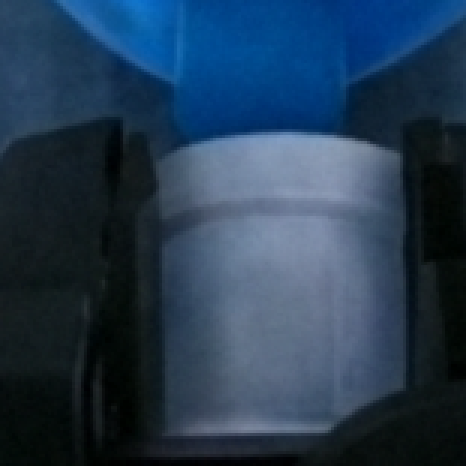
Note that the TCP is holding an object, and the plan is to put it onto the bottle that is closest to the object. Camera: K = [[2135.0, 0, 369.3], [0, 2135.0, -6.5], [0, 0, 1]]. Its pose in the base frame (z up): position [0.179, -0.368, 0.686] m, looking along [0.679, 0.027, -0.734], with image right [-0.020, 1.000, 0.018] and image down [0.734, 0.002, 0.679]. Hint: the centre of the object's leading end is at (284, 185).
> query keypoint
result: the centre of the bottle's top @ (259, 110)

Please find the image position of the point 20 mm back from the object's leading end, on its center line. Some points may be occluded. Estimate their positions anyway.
(283, 408)

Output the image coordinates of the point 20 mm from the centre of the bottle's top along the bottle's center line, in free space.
(254, 282)

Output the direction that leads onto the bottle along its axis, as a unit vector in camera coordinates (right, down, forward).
[-0.02, -0.68, 0.73]

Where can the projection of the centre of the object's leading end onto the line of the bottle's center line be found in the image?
(257, 173)

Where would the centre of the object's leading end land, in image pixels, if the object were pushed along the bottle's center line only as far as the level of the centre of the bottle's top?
(285, 123)

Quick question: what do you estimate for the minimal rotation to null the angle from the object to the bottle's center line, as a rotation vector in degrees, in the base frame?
[0, -21, 0]

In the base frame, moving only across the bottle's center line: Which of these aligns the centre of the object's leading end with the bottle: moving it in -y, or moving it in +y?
-y

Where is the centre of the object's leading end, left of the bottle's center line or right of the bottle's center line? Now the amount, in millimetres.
Right, 2.4 mm

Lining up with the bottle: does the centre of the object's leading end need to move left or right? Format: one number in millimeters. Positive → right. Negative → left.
-2.4

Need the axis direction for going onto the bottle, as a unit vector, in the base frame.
[0.00, 0.00, -1.00]

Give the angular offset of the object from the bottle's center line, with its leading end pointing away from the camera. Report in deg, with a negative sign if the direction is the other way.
-21.0

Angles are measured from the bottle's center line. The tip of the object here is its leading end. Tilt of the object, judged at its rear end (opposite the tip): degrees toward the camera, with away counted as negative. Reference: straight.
-21.0°

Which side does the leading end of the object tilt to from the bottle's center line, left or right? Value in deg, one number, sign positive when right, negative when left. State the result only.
-0.7

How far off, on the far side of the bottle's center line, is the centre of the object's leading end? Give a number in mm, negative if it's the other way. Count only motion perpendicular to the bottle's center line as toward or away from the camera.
+1.5

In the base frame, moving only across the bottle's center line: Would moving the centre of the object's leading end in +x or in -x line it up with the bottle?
-x
